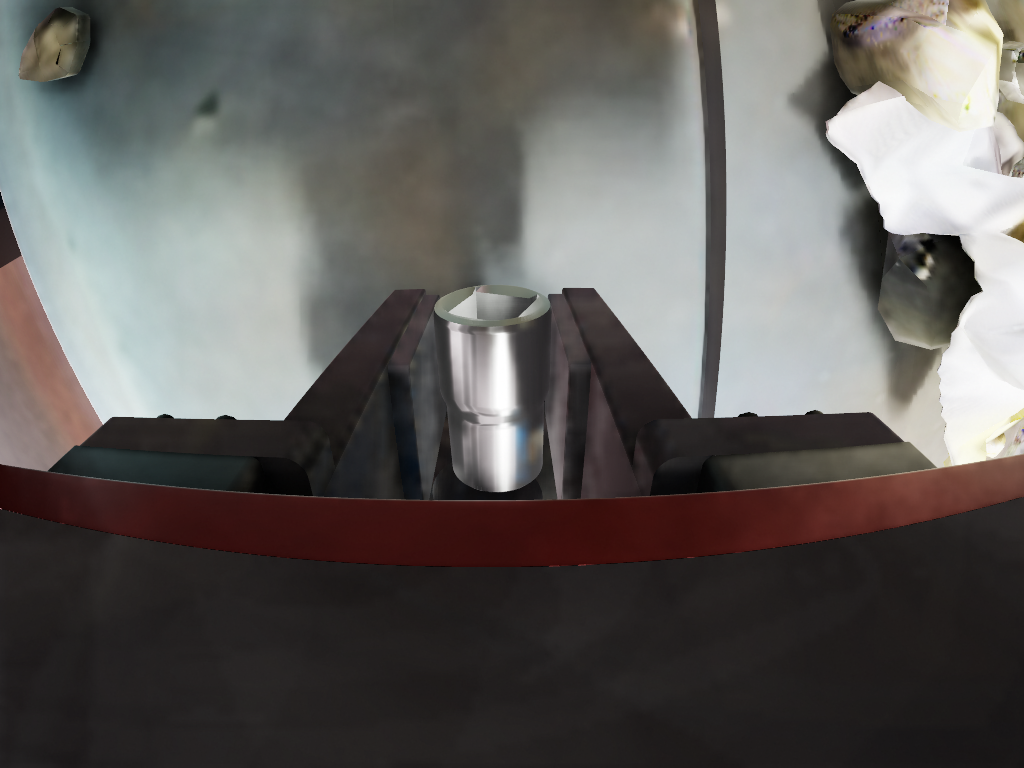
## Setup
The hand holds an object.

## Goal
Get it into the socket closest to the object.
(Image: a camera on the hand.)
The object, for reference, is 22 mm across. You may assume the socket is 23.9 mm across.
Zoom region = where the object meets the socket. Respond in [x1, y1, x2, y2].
[240, 220, 640, 620]
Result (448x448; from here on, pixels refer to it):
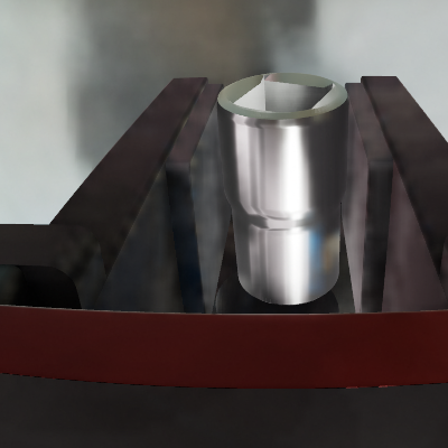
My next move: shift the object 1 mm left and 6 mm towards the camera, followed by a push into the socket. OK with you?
Not yet. Tilt the object's back end 8° right and 3° towards the camera, pivoting on its leading end. Then make that move, and guide it straight in.
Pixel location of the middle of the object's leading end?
(288, 274)
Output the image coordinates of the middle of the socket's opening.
(277, 304)
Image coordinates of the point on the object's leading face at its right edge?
(338, 275)
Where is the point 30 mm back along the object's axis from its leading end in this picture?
(283, 135)
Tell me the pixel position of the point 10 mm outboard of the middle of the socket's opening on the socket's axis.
(283, 266)
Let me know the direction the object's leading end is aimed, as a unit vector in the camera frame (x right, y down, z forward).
[0.01, 0.87, 0.49]
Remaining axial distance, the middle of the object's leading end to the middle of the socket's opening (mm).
3 mm
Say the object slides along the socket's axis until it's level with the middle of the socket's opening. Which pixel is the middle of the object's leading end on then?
(286, 285)
